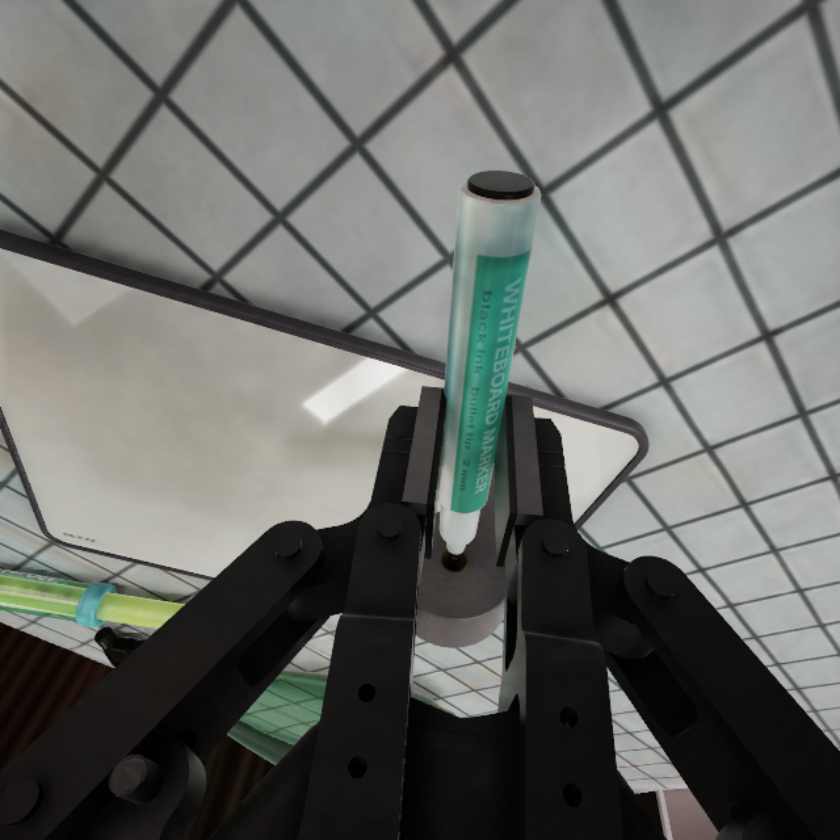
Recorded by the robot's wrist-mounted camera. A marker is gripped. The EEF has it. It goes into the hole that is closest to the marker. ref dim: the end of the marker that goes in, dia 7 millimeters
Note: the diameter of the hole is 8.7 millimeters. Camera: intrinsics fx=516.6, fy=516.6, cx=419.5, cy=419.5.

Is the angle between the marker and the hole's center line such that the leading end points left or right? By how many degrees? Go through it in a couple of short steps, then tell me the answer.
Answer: Leading end at (454, 557)
50 mm back along its center line: (466, 458)
If it were straight, that would be at (467, 458)
The difference has a component of 1.0 px left
At about 3.63 px/mm, that's 1.0 / 3.63 = 0.3 mm
Its tail end leans asin(0.3 / 50) = 0° that way
Final answer: 0°
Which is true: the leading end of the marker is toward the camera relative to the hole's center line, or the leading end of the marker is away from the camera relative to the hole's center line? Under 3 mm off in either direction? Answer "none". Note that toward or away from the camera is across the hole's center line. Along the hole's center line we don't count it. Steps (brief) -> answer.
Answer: Leading end at (454, 557), hole at (454, 560)
Gap along the axis ≈ 2.3 mm
Pushed straight in, it lands at (453, 561)
Its miss has a component of 1.3 px toward the camera
Scale that way ≈ 2.53 px/mm
Offset = 1.3 / 2.53 = 0.5 mm
Final answer: none
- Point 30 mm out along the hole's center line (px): (461, 506)
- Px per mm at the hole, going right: 2.9
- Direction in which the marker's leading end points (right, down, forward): [-0.02, 0.73, 0.68]
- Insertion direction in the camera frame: [-0.03, 0.73, 0.68]
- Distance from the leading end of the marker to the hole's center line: 0.5 mm
